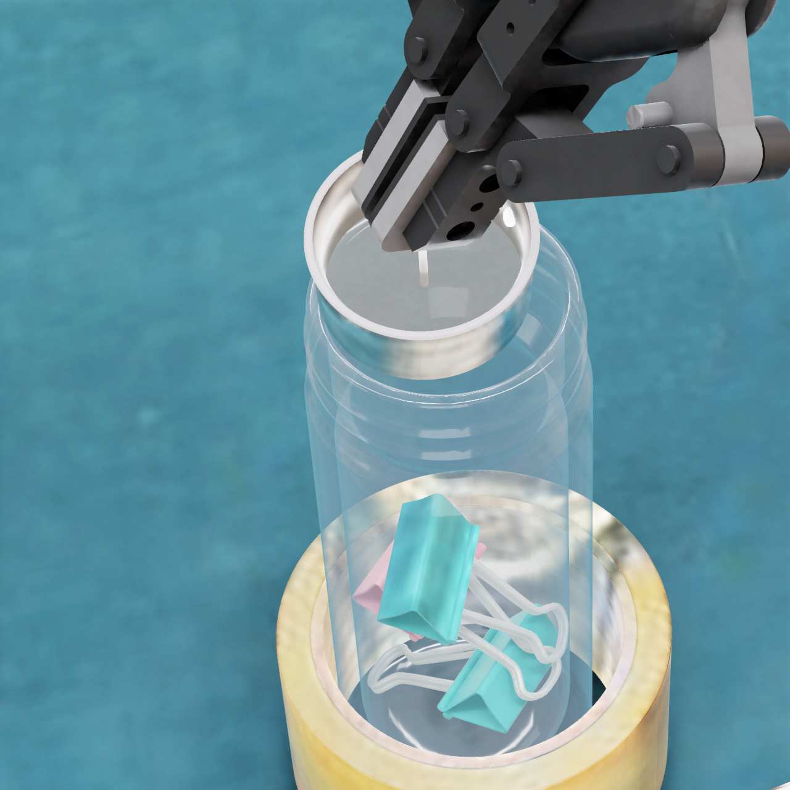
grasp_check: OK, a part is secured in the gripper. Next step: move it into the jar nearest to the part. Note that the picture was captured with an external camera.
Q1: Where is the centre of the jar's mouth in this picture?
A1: [443, 296]
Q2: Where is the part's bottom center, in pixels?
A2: [424, 284]
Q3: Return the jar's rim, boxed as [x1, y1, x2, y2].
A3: [321, 205, 566, 392]
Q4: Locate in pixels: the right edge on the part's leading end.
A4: [532, 278]
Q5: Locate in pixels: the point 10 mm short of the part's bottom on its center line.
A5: [423, 262]
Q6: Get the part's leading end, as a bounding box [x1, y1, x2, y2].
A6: [316, 192, 532, 379]
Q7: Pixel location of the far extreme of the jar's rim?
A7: [437, 204]
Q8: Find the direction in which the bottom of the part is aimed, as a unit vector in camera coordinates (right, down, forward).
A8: [0.04, 0.46, 0.89]
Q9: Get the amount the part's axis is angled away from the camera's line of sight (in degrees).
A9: 29
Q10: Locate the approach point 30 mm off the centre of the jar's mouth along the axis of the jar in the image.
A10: [438, 207]
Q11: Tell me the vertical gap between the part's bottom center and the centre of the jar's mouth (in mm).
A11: 6.3
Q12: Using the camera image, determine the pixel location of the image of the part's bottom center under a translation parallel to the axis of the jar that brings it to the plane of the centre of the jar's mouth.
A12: [425, 303]
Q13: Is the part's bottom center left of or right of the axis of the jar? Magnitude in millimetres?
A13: 4.0 mm left
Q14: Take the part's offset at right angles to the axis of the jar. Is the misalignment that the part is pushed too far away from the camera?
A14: No
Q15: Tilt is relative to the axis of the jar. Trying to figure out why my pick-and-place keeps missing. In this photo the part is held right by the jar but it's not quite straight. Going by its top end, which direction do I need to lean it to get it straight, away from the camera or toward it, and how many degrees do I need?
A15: Away from the camera, 11°
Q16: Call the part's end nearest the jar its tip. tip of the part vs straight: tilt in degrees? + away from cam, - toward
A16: +11°
